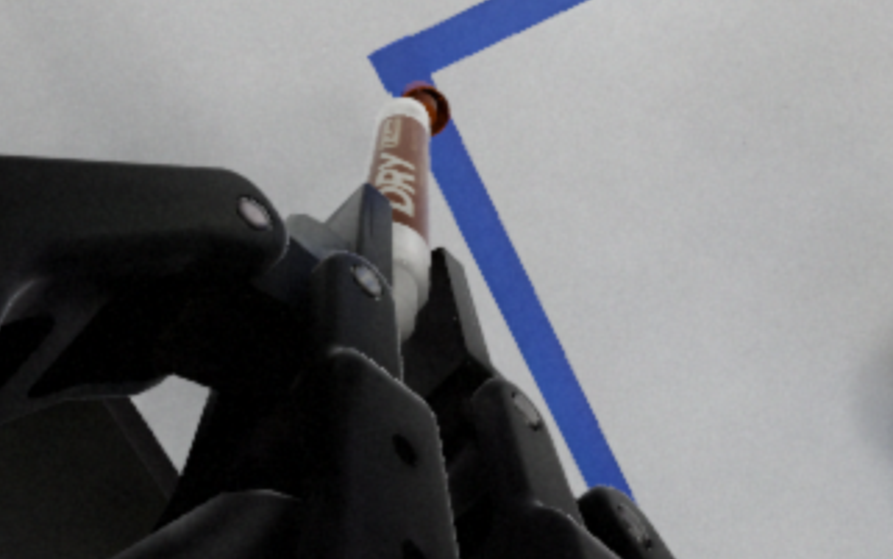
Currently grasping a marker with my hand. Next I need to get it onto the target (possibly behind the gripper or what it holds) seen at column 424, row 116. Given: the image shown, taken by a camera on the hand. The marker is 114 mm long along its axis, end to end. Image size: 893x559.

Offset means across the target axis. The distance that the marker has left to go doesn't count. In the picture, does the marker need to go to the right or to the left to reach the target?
It needs to go to the right.

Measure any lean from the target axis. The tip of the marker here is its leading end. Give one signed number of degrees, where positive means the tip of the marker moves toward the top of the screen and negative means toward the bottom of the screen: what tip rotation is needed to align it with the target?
-6

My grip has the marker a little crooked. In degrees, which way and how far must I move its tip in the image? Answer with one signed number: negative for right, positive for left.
4°
